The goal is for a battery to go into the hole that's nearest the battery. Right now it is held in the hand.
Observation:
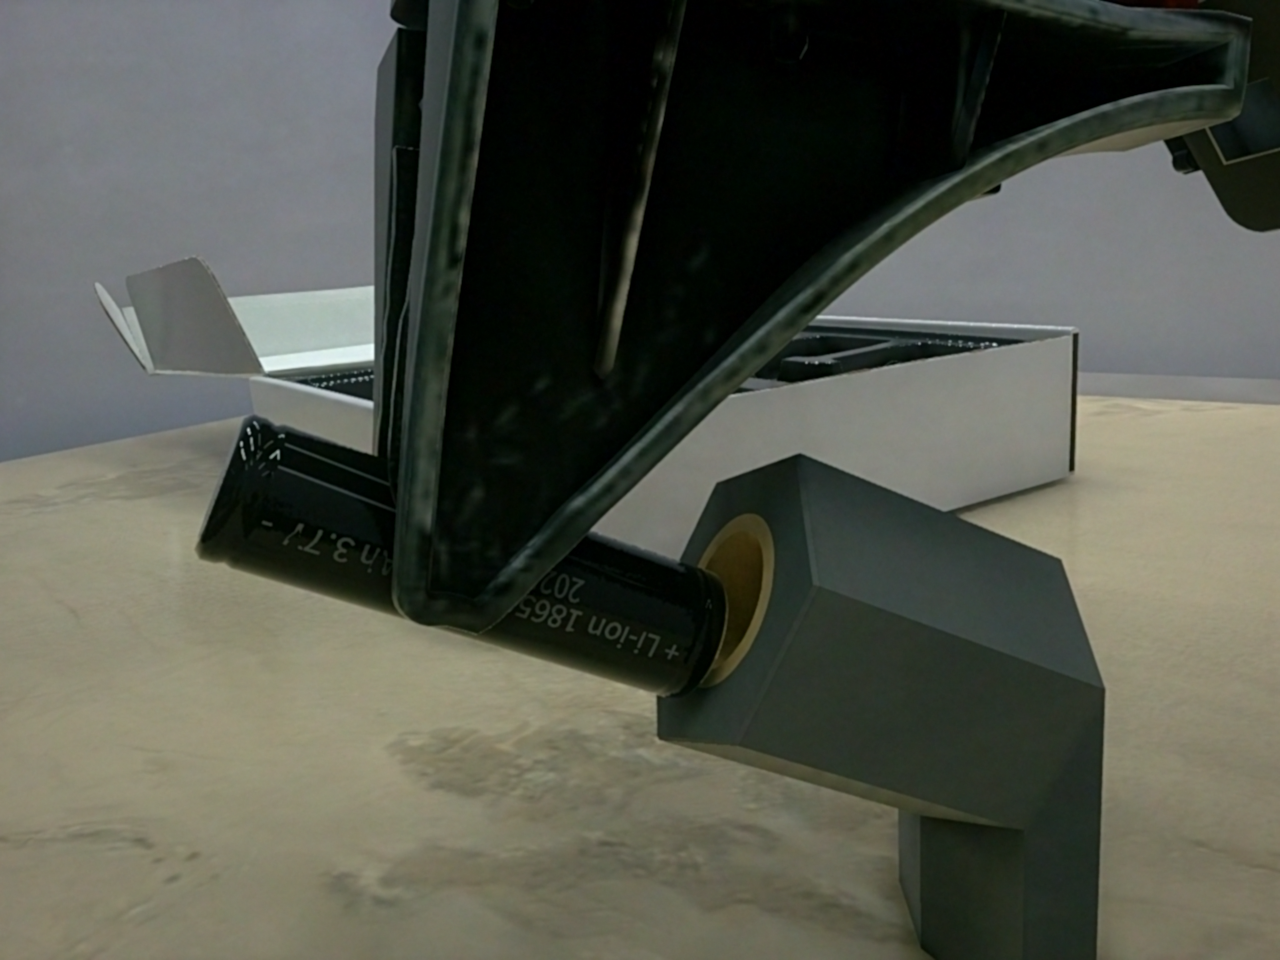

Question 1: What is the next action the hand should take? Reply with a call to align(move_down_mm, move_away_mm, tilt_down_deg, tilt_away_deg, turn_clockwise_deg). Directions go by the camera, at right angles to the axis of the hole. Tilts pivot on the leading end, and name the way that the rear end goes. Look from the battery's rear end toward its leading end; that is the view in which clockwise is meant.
align(-6.1, -1.5, 0, 1, 0)
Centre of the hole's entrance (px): (723, 599)
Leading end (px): (699, 637)
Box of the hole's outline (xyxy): [687, 530, 763, 669]
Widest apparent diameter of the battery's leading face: 132 px
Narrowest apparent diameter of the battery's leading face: 58 px
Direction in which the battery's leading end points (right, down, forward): [0.87, 0.33, 0.35]
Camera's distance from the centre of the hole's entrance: 16.0 cm
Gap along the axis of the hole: 1 mm
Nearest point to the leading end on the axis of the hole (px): (717, 597)
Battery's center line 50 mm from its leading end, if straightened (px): (353, 524)
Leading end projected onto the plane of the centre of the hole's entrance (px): (705, 639)
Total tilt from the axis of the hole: 1°
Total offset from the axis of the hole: 6 mm
